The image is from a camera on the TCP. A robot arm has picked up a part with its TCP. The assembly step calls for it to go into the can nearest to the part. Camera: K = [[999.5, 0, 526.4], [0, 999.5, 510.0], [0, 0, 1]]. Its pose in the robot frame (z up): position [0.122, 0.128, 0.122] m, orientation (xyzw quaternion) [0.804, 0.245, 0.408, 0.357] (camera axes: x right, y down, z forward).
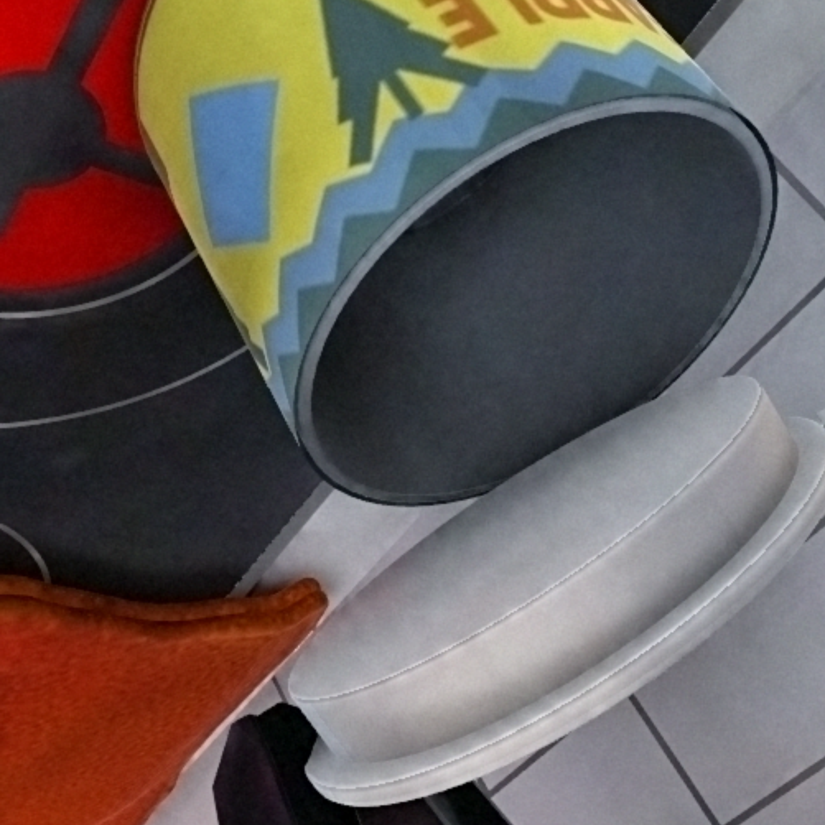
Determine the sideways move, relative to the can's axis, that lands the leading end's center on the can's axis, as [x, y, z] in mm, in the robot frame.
[8.5, 12.4, 0.0]

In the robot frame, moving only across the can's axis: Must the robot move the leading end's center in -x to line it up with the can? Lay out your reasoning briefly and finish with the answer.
Move right ≈ 14.6 mm, along [0.36, 0.93, 0.00]
Move away from the camera ≈ 3.5 mm, along [0.93, -0.36, 0.00]
x: 14.6 × 0.36 + 3.5 × 0.93 = 8.5 mm
Final answer: no

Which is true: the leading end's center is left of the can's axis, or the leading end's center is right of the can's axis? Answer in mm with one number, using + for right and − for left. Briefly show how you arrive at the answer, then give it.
Leading end at (516, 523), can at (549, 335)
Gap along the axis ≈ 19.4 mm
Pushed straight in, it lands at (435, 391)
Its miss has a component of 126.0 px left
Scale that way ≈ 8.64 px/mm
Offset = 126.0 / 8.64 = 14.6 mm
Final answer: -14.6

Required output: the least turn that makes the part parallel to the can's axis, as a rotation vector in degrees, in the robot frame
[-13, -33, 0]

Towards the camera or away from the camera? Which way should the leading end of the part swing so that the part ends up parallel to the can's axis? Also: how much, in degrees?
35° away

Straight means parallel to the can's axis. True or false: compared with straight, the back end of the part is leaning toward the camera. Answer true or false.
false

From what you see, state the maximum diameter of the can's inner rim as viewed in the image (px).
517

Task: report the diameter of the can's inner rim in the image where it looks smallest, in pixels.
281

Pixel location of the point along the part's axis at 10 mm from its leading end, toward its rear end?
(566, 598)

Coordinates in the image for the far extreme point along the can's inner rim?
(599, 433)

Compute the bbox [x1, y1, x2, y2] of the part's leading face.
[286, 374, 760, 699]

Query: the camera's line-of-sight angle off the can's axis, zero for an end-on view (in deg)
58

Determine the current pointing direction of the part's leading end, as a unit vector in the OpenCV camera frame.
[-0.54, -0.82, -0.19]

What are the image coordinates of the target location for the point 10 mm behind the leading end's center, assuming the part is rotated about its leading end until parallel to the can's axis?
(562, 599)
